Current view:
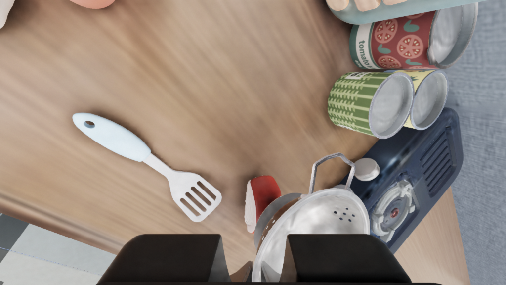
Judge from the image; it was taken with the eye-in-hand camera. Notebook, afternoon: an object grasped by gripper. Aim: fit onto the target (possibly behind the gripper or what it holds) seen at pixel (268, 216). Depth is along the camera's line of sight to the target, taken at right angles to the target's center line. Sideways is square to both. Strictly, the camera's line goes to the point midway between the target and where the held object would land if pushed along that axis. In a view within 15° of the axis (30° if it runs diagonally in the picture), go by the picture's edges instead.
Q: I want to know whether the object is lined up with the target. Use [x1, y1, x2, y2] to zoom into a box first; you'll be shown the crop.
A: [240, 170, 350, 280]
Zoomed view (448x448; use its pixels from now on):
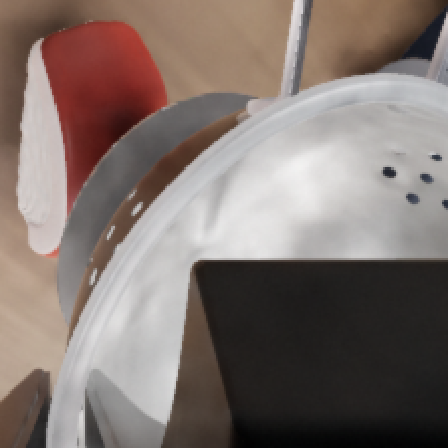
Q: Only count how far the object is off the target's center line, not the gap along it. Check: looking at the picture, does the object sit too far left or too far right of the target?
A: Too far right
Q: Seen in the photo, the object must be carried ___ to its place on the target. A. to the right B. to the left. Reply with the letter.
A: B
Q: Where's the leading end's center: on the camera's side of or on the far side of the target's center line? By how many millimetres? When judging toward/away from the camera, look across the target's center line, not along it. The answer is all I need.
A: camera's side, 2 mm
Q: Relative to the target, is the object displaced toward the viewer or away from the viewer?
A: Toward the viewer
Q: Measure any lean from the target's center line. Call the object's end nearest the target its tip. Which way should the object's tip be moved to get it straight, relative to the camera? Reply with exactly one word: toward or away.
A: toward
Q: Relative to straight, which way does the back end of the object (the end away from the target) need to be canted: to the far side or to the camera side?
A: Far side
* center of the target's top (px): (114, 190)
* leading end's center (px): (189, 231)
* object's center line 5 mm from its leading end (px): (204, 245)
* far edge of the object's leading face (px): (255, 309)
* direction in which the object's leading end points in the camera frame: [-0.42, -0.20, 0.88]
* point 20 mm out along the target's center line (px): (162, 249)
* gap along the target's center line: 23 mm
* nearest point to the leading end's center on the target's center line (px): (170, 258)
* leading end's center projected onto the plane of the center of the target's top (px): (132, 165)
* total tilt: 6°
